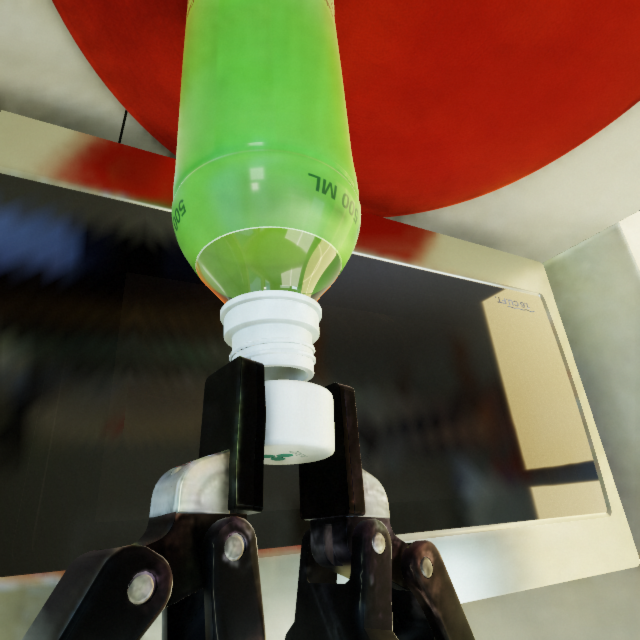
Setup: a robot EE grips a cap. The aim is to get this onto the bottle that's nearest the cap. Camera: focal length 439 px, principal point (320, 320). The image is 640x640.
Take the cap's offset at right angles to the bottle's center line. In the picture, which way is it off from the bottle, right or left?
right
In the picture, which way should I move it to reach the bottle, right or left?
left
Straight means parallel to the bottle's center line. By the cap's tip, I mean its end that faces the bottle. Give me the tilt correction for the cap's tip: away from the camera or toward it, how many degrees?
Toward the camera, 4°
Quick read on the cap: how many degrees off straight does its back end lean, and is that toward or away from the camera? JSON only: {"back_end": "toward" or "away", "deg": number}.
{"back_end": "toward", "deg": 4}
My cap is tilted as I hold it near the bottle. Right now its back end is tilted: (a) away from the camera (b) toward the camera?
b
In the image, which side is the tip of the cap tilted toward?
Right
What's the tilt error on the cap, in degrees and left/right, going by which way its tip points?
3° right
